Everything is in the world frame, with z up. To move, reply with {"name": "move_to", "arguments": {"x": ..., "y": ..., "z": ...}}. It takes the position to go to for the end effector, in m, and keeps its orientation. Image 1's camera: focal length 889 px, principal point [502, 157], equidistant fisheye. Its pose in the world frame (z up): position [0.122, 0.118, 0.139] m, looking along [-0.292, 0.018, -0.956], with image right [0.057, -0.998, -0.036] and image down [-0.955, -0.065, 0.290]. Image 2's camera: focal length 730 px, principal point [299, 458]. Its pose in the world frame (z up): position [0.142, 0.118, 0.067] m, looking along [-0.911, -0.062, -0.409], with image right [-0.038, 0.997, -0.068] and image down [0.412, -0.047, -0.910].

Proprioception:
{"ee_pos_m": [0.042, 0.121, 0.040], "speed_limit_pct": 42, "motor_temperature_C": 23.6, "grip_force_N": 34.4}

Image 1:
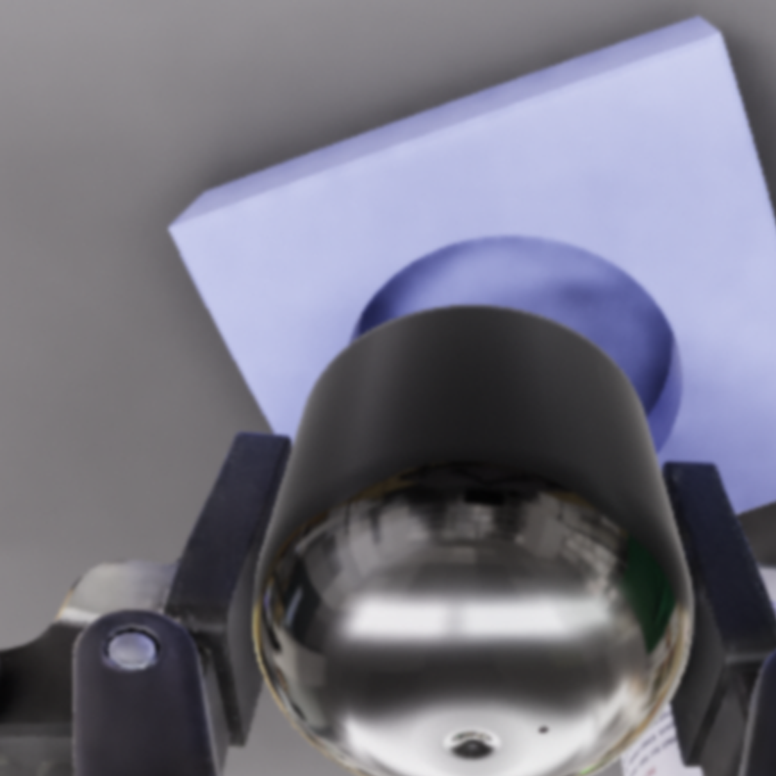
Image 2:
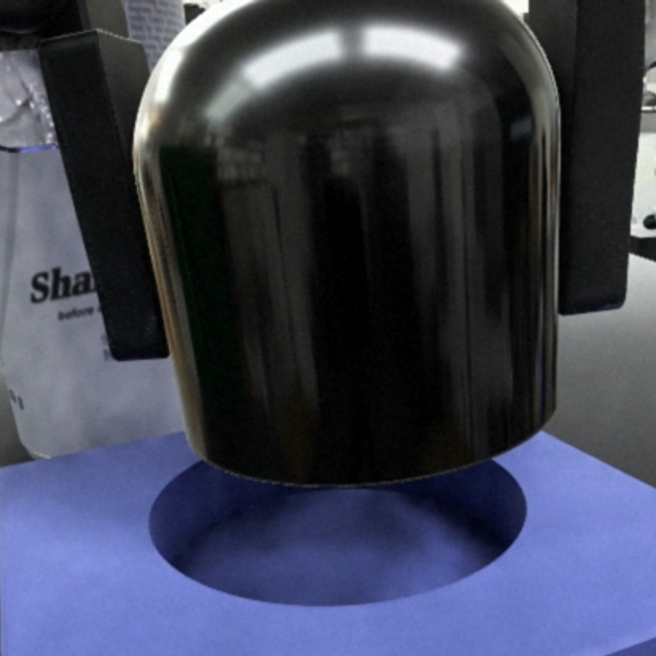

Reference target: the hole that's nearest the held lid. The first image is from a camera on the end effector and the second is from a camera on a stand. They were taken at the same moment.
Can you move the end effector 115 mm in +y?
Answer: {"name": "move_to", "arguments": {"x": 0.042, "y": 0.236, "z": 0.040}}

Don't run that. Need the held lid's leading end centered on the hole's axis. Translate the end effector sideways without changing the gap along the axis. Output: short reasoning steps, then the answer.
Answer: Now at [0.042, 0.121, 0.040]
Move by [0.005, -0.005, 0.000]
x: 0.042 + 0.005 = 0.047
y: 0.121 - 0.005 = 0.116
z: 0.040 + 0.000 = 0.040
Answer: {"name": "move_to", "arguments": {"x": 0.047, "y": 0.116, "z": 0.040}}
